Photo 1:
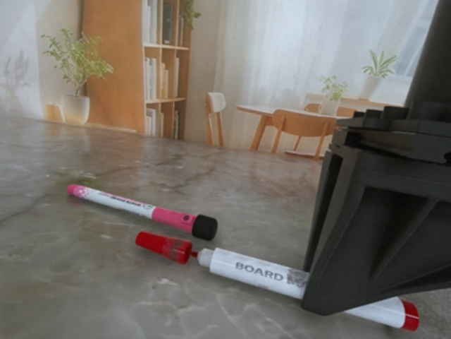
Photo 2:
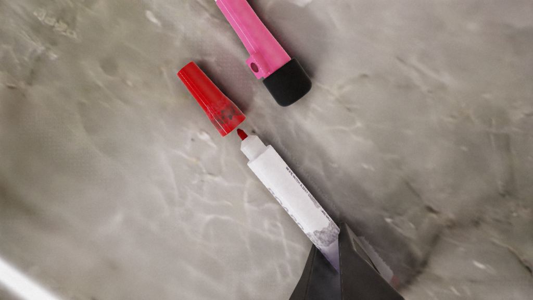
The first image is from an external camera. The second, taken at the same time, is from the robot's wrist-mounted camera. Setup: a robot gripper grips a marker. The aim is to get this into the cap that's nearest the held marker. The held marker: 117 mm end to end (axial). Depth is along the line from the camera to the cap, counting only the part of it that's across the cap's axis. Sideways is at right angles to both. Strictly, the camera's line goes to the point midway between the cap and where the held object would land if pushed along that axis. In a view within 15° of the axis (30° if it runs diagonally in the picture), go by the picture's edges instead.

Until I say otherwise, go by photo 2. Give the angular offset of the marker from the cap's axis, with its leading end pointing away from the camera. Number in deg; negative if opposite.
1.6

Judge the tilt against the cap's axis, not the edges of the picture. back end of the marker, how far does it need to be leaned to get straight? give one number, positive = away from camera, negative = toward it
+1.6°

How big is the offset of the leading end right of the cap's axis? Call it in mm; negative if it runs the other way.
0.5

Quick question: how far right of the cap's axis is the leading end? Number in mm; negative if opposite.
0.5

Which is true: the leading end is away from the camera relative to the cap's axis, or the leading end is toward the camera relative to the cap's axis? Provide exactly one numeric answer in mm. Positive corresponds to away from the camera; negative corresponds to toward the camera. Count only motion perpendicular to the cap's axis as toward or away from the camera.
-0.4

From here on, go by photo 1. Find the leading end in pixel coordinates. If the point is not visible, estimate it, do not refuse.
[190, 253]

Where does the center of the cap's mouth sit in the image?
[187, 253]

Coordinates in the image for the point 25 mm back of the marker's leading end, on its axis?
[229, 264]

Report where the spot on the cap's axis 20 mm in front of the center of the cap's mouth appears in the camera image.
[218, 263]

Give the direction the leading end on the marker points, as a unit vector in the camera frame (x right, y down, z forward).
[-0.96, -0.18, 0.22]

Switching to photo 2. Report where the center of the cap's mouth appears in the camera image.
[234, 127]

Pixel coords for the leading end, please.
[237, 128]

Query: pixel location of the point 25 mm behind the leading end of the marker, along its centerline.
[272, 171]

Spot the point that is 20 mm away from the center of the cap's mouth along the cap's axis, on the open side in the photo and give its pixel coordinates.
[262, 161]

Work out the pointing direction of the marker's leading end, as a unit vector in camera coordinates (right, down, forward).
[-0.63, -0.76, -0.13]

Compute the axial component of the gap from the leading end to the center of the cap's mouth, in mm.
1.3 mm

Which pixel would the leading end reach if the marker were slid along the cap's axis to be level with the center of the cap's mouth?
[235, 126]

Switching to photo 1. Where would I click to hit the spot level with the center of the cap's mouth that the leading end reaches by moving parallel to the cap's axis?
[188, 252]
